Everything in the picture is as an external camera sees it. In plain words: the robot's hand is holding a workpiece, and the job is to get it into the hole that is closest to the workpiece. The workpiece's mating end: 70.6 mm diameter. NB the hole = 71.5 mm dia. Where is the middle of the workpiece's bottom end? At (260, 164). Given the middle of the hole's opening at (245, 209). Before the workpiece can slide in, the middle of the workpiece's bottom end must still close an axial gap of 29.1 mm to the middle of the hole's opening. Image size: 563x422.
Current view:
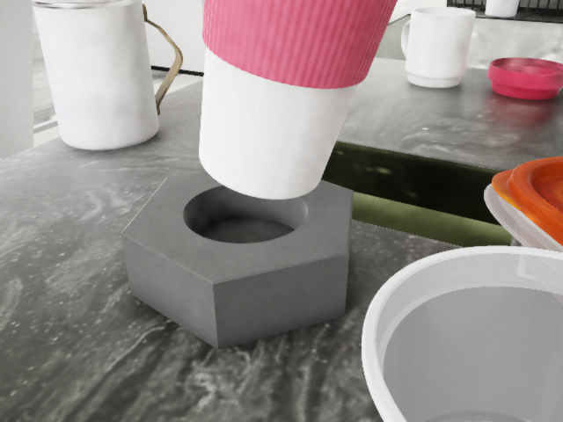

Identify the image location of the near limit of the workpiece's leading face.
(260, 199)

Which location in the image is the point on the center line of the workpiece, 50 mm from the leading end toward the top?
(280, 78)

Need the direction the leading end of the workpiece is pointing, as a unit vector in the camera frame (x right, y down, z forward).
[-0.22, 0.78, 0.58]

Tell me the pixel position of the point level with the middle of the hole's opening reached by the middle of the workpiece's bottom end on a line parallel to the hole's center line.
(261, 210)

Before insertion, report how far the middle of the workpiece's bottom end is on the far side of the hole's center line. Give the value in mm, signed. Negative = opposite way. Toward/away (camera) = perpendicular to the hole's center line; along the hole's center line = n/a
-1.6

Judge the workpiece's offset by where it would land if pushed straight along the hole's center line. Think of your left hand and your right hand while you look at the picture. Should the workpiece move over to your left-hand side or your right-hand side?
It should move over to the left-hand side.

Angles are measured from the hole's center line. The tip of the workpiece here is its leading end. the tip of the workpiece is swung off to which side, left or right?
left

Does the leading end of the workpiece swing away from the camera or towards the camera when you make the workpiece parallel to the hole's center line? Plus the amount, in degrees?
Towards, 8 degrees

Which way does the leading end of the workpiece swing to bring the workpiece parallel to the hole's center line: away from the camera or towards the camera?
Towards

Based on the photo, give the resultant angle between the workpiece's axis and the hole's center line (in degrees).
15 degrees

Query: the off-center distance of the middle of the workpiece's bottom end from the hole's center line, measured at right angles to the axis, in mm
9.3 mm
